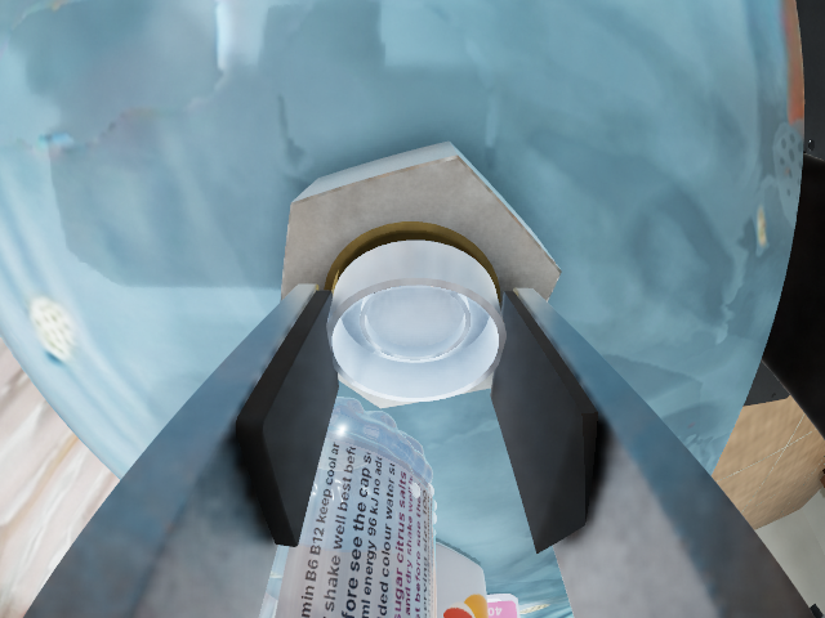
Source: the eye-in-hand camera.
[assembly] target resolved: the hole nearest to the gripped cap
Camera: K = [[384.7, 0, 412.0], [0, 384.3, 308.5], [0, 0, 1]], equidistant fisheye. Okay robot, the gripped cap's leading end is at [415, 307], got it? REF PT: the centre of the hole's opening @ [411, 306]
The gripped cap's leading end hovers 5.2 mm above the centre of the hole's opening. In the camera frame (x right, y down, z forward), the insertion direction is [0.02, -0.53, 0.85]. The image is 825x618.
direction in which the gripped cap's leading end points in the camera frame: [0.00, -0.67, 0.74]
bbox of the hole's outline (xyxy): [331, 229, 492, 368]
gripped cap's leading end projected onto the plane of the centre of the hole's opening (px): [415, 294]
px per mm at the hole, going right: 4.5
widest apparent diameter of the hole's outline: 161 px
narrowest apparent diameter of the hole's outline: 138 px
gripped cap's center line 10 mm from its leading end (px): [415, 342]

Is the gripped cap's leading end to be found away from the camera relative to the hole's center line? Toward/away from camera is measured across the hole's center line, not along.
no

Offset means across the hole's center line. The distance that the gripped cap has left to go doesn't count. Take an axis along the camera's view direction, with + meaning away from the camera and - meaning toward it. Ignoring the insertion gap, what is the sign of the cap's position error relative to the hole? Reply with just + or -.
-
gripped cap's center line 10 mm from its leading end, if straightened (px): [414, 335]
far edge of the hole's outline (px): [410, 368]
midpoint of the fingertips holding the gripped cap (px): [415, 343]

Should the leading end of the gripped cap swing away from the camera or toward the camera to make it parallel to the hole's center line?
away

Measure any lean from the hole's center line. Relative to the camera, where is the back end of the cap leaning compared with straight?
Away from the camera
